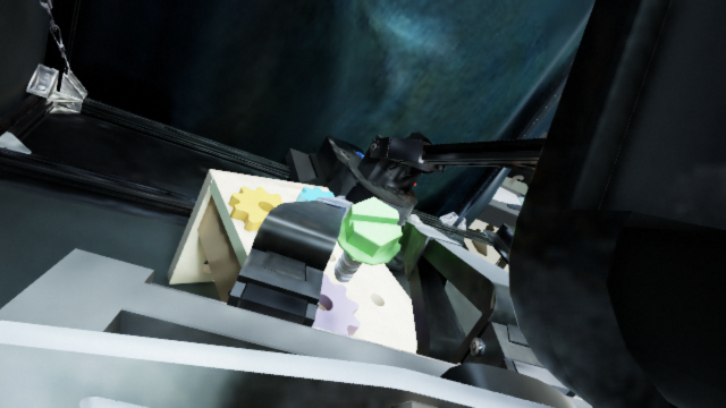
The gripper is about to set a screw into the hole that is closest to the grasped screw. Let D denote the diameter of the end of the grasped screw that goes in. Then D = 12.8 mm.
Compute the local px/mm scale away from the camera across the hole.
1.1
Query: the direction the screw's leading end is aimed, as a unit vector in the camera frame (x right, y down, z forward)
[-0.32, 0.57, 0.75]
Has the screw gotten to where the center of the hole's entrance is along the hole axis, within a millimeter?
No
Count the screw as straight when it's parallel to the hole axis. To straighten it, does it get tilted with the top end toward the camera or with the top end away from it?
Top away
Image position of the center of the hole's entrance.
(323, 302)
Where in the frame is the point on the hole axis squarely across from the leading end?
(342, 273)
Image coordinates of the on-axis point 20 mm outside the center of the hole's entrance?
(338, 280)
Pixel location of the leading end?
(342, 274)
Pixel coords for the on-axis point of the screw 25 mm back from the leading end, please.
(355, 255)
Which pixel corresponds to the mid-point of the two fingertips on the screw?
(375, 212)
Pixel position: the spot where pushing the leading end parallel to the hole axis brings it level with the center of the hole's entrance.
(323, 302)
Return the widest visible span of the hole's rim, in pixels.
21 px
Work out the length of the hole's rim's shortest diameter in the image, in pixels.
14 px
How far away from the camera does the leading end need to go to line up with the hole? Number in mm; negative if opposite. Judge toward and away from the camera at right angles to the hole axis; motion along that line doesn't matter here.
0.4
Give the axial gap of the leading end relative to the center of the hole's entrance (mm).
25.5 mm
